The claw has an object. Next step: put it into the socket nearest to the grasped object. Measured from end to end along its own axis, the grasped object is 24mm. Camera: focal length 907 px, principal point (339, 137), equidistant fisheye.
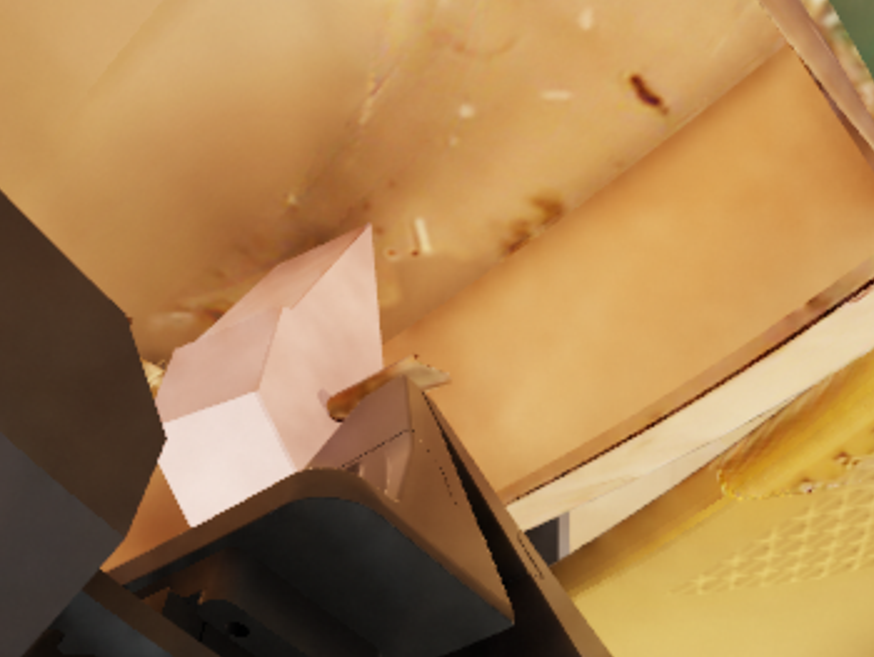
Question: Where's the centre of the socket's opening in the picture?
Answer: (331, 407)
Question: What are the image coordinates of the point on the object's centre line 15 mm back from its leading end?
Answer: (401, 383)
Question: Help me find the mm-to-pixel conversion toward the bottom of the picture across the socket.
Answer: 5.2
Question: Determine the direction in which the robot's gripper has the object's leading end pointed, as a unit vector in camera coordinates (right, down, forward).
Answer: [-0.89, 0.39, 0.24]
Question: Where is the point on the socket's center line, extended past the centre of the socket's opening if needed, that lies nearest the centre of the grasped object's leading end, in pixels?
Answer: (336, 406)
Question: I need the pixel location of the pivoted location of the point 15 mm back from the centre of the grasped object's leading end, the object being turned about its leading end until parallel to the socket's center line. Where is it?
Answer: (395, 385)
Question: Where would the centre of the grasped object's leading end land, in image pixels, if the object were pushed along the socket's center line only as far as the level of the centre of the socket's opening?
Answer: (324, 410)
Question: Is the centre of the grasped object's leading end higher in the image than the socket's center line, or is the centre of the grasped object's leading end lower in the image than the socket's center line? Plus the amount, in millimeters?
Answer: 0 mm
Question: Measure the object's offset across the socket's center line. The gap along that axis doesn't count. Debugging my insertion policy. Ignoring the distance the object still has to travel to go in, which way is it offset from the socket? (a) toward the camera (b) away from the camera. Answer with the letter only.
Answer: a
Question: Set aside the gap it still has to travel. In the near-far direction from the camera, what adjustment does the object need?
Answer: Move it farther from the camera.
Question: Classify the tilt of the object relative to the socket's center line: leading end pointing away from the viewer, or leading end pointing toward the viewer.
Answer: toward
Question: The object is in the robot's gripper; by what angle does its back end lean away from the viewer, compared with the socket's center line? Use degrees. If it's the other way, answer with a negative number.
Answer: 12
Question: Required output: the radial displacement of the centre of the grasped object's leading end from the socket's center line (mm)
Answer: 3
